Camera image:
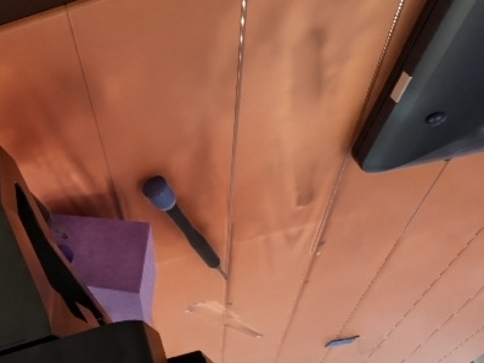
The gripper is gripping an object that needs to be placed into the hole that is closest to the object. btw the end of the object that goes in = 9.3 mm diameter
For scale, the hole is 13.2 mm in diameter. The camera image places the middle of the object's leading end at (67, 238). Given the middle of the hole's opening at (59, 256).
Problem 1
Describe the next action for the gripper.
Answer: Tilt the object's tail end 14 degrees right and 6 degrees to the far side, pivoting on its leading end. Shift the object 6.6 mm left and 6.7 mm to the near side. Then push it straight in.
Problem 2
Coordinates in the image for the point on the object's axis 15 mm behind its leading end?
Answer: (54, 227)
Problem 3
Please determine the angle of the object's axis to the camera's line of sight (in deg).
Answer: 31
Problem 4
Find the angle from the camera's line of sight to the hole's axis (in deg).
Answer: 32
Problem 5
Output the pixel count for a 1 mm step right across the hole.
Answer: 2.1
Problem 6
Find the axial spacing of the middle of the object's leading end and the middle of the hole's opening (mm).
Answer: 1.4
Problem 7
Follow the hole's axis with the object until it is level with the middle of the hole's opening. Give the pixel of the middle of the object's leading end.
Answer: (68, 240)
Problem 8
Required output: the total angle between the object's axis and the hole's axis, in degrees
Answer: 15
